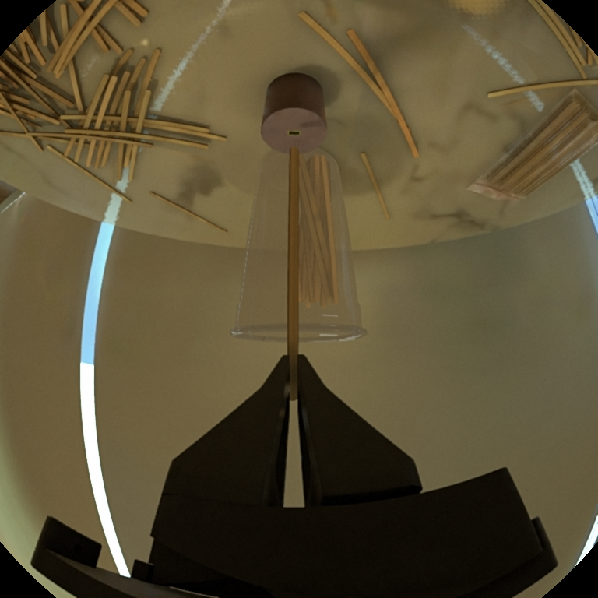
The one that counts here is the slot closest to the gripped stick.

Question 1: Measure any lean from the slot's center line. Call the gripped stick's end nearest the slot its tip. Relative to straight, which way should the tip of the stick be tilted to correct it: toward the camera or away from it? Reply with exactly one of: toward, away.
away
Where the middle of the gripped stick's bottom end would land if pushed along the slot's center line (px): (294, 128)
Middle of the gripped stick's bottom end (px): (294, 147)
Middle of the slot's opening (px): (294, 133)
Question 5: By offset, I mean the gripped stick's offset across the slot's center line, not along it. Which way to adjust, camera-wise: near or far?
Far.
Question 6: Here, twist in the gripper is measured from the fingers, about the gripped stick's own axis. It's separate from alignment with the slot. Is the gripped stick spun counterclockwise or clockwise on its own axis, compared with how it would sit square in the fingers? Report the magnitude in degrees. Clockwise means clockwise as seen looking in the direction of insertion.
Unclear from this view: somewhere between 25° clockwise and 16° counterclockwise. A closer look or another angle would help.
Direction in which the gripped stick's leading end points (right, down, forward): [0.00, -0.99, 0.13]
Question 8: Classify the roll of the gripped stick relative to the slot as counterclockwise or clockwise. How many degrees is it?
Unclear from this view: probably between 39° clockwise and 1° counterclockwise. A closer look or another angle would help.
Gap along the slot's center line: 17.3 mm
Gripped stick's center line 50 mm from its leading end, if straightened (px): (293, 221)
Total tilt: 5°
